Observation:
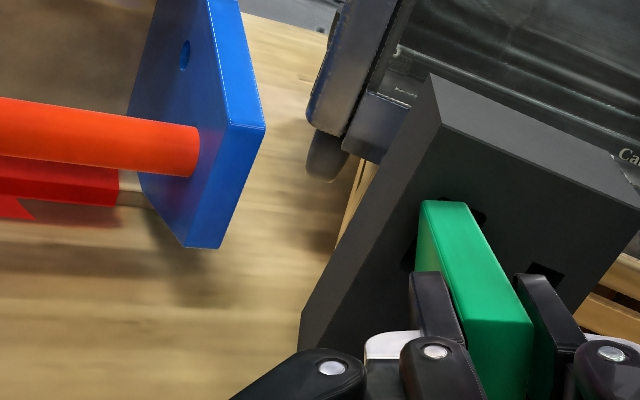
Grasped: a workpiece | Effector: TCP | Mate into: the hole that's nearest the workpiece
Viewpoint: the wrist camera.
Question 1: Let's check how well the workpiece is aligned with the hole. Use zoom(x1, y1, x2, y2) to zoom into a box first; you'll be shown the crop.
zoom(270, 60, 610, 400)
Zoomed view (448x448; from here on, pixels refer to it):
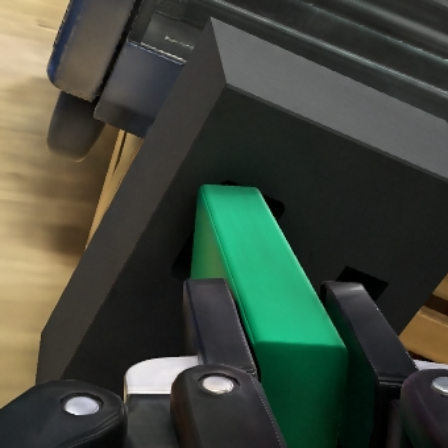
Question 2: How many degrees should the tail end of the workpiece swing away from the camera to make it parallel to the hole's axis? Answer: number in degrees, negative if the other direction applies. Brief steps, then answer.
If it were straight, the workpiece would be seen about 33° from end-on
It's seen about 20° from end-on
Its tail end leans 33 - 20 = 13° towards the camera, so its leading end points away from the camera
Final answer: 13
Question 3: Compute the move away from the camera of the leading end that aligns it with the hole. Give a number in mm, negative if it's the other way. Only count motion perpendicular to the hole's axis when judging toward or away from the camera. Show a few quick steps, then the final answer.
Leading end at [224, 241], hole at [225, 240]
Gap along the axis ≈ 3.6 mm
Pushed straight in, it lands at [222, 233]
Its miss has a component of 7.9 px towards the camera
Scale that way ≈ 3.36 px/mm
Offset = 7.9 / 3.36 = 2.4 mm
Final answer: 2.4
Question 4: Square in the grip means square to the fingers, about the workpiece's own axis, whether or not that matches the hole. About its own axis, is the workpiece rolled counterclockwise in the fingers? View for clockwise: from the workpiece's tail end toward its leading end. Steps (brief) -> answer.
Across its leading end, its midline runs from [193, 239] to [255, 242]
Square in the fingers, that would run from [193, 240] to [255, 241]
So it's rolled about 2° clockwise
Final answer: no
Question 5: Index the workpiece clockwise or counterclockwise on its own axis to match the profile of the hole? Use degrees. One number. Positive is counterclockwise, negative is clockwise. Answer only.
-21
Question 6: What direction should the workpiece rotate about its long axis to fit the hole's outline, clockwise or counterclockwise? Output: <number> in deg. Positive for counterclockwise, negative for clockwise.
-21
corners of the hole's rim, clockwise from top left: [223, 178], [288, 205], [227, 299], [166, 274]
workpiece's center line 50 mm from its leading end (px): [253, 323]
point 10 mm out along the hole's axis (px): [229, 262]
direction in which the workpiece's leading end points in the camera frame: [0.05, -0.27, 0.96]
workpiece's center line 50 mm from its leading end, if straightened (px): [247, 374]
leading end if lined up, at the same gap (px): [227, 248]
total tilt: 14 degrees
